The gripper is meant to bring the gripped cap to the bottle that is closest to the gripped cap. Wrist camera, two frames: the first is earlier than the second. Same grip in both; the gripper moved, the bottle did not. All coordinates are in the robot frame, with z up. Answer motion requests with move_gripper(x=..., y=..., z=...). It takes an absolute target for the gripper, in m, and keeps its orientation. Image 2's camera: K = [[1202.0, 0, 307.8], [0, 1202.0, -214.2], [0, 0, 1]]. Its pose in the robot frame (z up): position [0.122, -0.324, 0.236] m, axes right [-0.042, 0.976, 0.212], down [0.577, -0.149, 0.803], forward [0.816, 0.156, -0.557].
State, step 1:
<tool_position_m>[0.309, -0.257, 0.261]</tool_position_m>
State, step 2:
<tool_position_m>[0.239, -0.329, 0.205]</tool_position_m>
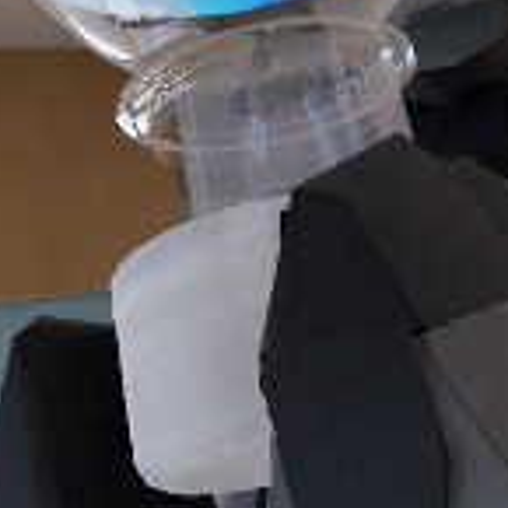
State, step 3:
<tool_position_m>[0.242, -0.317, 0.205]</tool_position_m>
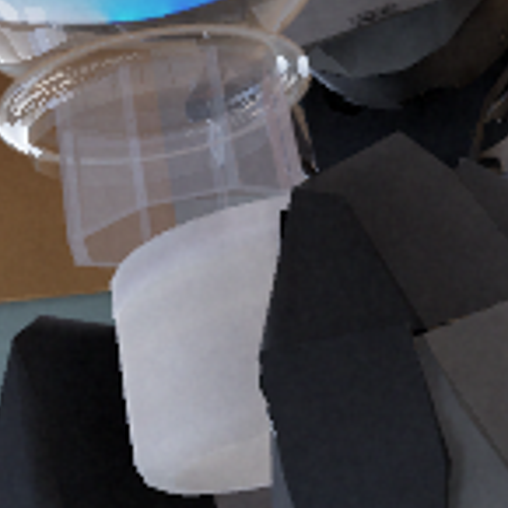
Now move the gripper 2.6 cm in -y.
move_gripper(x=0.242, y=-0.343, z=0.205)
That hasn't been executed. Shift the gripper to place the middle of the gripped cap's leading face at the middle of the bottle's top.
move_gripper(x=0.242, y=-0.324, z=0.201)
